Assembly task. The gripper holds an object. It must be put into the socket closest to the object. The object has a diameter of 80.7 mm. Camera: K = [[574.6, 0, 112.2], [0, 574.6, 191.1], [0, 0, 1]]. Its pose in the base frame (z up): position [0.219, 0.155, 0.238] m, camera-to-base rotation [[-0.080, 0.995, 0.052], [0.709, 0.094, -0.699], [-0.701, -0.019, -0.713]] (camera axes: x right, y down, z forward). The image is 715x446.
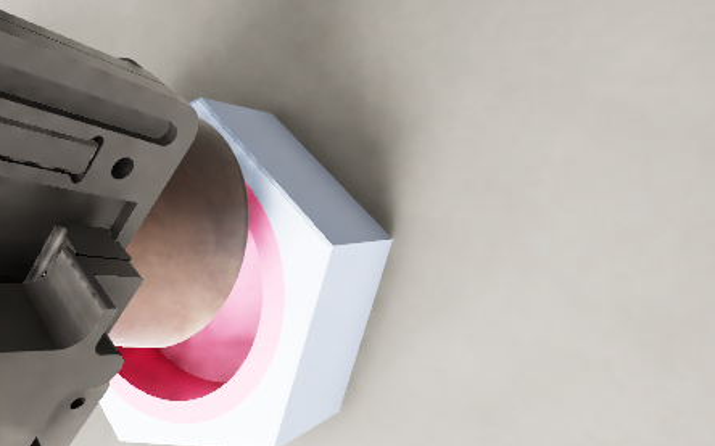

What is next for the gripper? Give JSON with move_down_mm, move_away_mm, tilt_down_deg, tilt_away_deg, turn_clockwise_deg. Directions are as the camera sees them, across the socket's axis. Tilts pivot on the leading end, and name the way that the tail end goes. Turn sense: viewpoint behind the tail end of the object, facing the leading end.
{"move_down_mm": 18.5, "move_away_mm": 8.6, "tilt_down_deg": 9, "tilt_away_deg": -4, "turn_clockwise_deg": 0}
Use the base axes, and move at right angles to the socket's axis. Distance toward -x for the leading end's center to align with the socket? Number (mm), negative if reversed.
-20.0
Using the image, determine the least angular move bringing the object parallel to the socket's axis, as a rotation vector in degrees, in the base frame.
[-6, 7, 0]
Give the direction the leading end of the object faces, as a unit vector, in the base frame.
[0.13, 0.11, -0.99]
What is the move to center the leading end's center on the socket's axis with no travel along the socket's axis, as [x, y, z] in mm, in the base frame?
[20.0, -4.1, 0.0]
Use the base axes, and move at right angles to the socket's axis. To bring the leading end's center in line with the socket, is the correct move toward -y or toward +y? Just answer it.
-y
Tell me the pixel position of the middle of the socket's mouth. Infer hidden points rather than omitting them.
(157,279)
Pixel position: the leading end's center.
(153,226)
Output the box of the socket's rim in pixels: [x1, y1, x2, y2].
[78, 161, 262, 401]
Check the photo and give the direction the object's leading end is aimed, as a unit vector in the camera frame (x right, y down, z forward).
[0.76, 0.16, 0.63]
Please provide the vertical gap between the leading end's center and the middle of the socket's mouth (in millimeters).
9.1 mm
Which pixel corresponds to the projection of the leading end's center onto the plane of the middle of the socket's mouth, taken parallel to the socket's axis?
(170,226)
